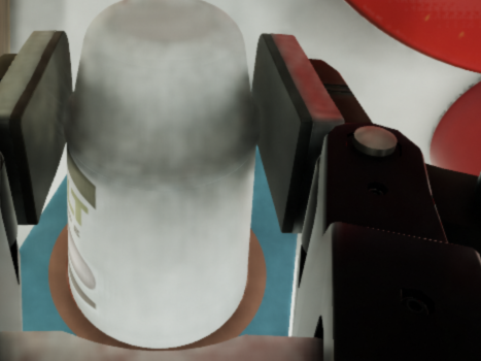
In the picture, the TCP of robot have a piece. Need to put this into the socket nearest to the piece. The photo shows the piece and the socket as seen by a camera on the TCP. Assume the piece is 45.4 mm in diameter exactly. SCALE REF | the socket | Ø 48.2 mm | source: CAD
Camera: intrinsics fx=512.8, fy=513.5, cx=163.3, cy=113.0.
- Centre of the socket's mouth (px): (157,259)
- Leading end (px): (158,264)
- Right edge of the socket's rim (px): (248,260)
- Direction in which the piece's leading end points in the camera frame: [-0.02, 0.80, 0.60]
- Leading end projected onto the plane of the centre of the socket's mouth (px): (157,269)
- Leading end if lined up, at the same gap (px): (157,254)
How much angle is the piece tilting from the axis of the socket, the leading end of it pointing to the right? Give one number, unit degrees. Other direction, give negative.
0
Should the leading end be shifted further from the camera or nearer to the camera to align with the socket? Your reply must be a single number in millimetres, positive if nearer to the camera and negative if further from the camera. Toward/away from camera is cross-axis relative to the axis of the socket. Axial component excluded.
-3.3
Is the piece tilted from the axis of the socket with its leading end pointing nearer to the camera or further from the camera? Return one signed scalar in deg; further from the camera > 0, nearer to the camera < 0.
+1
